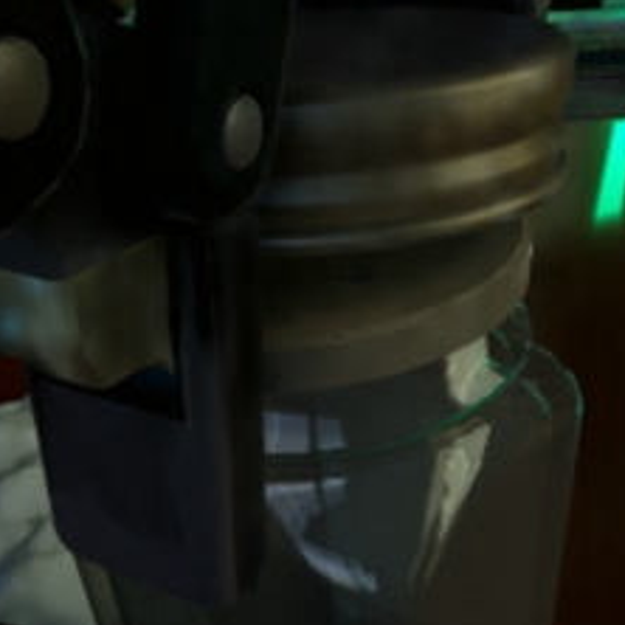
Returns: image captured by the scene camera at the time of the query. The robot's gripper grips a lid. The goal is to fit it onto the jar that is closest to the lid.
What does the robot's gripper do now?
Tilt the lid's upper end 4.5° left and 4.2° closer to the camera, pivoting on its lower end. Move the lid 1 mm left and 4 mm closer to the camera. Then guide it straight on.
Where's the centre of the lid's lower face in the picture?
(305, 174)
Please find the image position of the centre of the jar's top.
(299, 239)
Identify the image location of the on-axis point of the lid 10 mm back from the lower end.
(303, 65)
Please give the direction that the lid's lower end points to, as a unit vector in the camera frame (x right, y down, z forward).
[0.07, 0.85, 0.53]
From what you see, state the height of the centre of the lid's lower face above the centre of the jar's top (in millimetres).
5
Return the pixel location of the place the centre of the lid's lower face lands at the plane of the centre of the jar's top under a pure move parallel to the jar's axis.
(309, 222)
